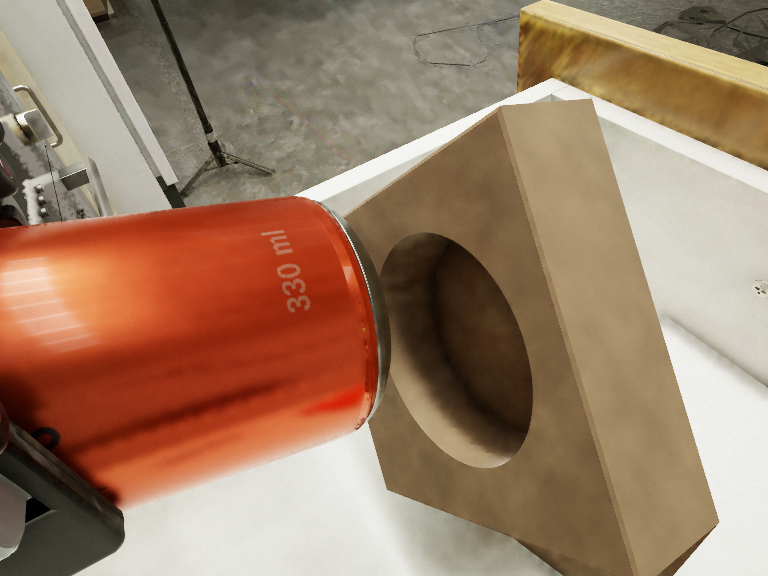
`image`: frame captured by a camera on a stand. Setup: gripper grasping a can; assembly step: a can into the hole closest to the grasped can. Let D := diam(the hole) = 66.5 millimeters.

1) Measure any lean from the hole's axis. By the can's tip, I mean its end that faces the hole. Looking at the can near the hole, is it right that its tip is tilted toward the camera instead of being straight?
Yes
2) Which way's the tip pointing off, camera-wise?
Toward the camera.
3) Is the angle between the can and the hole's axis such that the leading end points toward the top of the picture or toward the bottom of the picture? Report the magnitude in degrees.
Down, 2.7°
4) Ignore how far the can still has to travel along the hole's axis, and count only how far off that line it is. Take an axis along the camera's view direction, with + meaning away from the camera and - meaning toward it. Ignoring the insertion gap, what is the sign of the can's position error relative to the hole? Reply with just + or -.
+
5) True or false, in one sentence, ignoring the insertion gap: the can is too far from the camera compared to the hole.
True, it is too far from the camera.
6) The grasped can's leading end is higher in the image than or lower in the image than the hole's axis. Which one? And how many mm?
Higher, 18.9 mm
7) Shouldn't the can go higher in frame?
No
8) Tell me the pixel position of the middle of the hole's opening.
[440, 350]
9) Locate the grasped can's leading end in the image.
[346, 309]
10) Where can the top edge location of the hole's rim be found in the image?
[403, 237]
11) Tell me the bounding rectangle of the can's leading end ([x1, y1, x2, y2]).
[309, 212, 395, 404]
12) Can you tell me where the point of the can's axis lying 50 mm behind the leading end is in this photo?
[155, 353]
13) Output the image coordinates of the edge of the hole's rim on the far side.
[386, 362]
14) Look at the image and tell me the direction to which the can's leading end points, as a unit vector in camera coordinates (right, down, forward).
[0.87, -0.19, 0.45]
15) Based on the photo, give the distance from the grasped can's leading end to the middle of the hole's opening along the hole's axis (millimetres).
18.7 mm
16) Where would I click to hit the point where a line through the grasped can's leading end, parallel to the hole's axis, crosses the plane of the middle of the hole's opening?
[401, 293]
